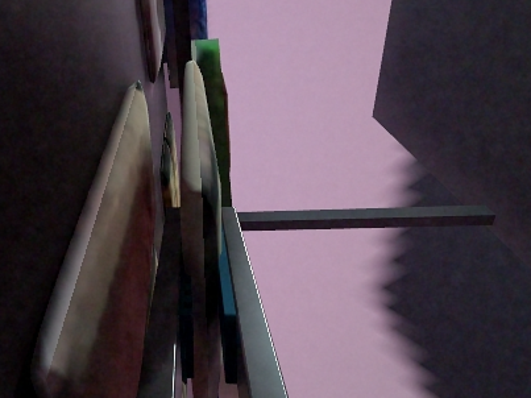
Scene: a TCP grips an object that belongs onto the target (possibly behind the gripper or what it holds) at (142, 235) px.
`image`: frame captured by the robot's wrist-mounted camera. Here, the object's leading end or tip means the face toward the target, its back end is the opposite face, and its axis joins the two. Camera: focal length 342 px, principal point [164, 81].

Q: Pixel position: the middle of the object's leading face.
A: [185, 172]
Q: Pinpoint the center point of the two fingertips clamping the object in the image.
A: [201, 234]
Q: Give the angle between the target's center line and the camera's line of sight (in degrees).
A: 81
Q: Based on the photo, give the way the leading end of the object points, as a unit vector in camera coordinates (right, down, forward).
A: [-1.00, 0.04, 0.08]
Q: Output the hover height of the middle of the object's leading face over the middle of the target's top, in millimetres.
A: 23
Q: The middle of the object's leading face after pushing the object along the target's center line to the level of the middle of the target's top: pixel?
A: [143, 174]
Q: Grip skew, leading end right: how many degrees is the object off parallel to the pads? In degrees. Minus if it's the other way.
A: -90
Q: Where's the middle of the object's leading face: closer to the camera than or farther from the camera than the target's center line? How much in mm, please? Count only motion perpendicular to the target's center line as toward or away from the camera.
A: Hard to tell from this view: somewhere between 9 mm closer and 7 mm farther. I'd look again from closer, or from another side.
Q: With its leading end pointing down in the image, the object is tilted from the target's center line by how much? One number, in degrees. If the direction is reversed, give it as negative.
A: -1
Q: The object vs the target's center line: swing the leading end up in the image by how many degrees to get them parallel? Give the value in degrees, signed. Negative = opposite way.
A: -1
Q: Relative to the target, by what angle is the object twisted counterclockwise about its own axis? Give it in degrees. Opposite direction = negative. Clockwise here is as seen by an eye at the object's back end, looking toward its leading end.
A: -6
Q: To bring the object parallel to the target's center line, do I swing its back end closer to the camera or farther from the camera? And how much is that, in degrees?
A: 1° closer
